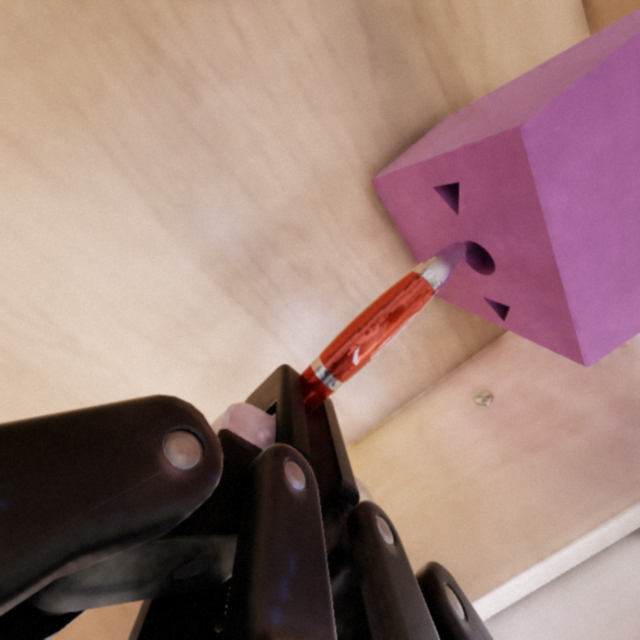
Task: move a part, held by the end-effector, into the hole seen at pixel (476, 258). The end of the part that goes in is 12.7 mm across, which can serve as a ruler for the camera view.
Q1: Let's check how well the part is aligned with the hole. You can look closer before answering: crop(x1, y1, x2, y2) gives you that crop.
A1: crop(300, 120, 510, 330)
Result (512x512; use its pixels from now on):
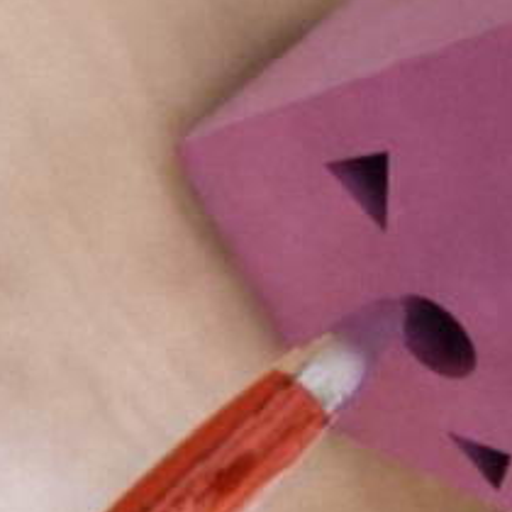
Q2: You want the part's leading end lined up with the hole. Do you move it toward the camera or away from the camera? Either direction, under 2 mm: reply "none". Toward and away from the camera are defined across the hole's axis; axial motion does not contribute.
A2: Away
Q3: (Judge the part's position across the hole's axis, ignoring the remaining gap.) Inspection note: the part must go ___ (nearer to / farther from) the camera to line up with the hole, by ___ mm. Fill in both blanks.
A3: Farther from, 8 mm
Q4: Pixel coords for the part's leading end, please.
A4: [394, 307]
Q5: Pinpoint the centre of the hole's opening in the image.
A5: [431, 337]
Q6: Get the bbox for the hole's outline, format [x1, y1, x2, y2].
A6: [390, 294, 475, 378]
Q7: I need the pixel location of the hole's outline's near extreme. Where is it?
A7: [456, 320]
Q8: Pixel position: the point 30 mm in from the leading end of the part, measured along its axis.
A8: [209, 481]
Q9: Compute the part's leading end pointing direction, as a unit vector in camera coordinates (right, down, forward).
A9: [0.71, -0.70, -0.12]
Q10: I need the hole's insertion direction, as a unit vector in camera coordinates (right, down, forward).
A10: [0.78, -0.62, -0.09]
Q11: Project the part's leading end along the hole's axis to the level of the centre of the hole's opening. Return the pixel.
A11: [429, 279]
